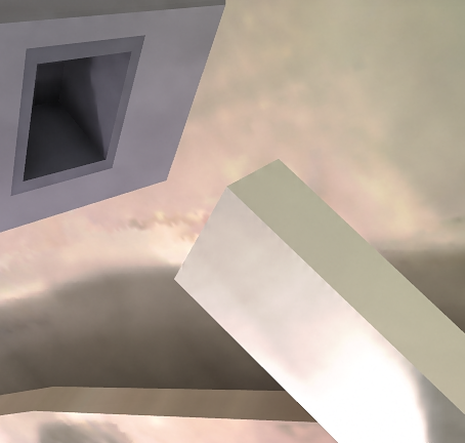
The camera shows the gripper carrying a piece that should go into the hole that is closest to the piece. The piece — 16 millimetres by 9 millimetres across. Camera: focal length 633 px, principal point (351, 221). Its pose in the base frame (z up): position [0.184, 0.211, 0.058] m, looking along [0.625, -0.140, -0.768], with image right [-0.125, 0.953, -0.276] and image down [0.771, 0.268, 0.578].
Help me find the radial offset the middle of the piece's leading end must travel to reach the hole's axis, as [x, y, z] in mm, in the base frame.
[4.5, -3.0, 2.9]
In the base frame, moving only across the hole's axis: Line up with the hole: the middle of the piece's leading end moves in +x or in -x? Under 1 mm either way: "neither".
+x
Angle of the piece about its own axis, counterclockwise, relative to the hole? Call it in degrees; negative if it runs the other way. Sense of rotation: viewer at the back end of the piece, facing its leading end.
-4
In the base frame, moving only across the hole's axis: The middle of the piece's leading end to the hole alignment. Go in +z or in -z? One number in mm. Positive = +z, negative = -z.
2.9
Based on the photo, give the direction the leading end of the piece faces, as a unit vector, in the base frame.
[-0.36, -0.89, -0.28]
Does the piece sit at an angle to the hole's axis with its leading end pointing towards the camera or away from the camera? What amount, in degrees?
9° towards
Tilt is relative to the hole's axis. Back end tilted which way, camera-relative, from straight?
Away from the camera.
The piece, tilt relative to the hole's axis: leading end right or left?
Left
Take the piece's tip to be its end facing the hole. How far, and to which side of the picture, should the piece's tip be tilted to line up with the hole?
6° to the right
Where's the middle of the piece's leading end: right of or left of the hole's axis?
Right
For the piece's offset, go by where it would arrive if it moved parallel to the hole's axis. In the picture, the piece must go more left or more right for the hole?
More left
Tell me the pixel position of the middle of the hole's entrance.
(76, 118)
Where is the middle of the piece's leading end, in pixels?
(225, 219)
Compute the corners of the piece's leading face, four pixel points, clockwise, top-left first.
(226, 186), (278, 158), (224, 246), (173, 279)
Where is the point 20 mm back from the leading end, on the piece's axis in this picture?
(355, 345)
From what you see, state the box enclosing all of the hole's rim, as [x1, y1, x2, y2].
[22, 51, 131, 181]
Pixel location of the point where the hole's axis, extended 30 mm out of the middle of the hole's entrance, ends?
(220, 296)
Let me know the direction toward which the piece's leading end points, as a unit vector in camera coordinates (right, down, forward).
[-0.73, -0.68, 0.11]
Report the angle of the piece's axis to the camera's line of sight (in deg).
75
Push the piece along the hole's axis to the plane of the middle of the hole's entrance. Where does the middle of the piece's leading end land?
(107, 81)
